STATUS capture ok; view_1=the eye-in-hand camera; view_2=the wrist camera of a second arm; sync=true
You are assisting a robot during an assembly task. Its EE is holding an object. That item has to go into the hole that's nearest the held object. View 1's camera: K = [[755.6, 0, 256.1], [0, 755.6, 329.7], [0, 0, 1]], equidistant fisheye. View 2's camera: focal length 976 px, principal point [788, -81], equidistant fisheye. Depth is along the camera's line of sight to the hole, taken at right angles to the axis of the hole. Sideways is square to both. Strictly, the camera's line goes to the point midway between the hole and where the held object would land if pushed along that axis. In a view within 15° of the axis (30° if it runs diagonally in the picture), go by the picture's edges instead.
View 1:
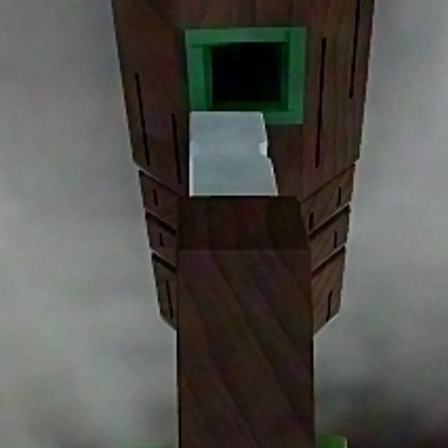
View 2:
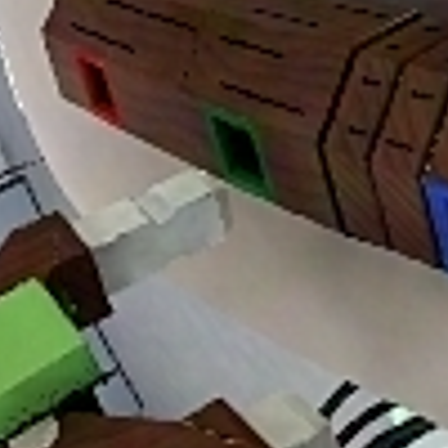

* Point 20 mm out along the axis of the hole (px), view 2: [169, 195]
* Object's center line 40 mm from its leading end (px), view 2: [61, 273]
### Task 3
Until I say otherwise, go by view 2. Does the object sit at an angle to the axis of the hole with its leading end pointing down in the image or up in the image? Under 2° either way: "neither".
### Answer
Down
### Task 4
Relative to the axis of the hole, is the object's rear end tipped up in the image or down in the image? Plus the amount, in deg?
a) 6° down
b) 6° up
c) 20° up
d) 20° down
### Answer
b
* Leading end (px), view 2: [221, 197]
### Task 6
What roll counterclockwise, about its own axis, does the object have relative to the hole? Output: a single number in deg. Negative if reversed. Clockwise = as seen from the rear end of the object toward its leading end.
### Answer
-4
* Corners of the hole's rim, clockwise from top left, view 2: [213, 118], [249, 133], [266, 189], [229, 173]
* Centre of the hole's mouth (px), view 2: [239, 154]
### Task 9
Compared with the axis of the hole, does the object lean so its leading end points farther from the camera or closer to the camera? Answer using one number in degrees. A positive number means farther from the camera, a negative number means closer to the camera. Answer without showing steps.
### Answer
-6
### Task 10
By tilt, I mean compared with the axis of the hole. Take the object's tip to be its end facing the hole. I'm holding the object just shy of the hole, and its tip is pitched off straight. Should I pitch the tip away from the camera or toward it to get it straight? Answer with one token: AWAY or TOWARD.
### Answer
AWAY
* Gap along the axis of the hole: 10 mm
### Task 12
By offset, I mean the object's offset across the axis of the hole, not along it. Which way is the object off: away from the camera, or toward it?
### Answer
toward
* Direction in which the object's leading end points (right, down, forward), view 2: [0.52, -0.24, 0.82]
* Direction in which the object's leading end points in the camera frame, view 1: [-0.08, -0.68, 0.73]
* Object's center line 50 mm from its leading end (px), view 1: [243, 329]
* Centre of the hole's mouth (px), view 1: [246, 78]
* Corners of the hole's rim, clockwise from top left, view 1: [205, 46], [286, 44], [285, 109], [208, 112]
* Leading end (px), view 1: [224, 133]
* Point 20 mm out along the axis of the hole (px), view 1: [250, 143]
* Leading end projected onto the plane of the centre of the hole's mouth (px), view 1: [223, 101]
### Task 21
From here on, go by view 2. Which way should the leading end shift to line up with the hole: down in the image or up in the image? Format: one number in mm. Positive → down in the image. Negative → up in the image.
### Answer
-6
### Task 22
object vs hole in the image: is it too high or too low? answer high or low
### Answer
low
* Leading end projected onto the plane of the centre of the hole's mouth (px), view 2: [256, 176]
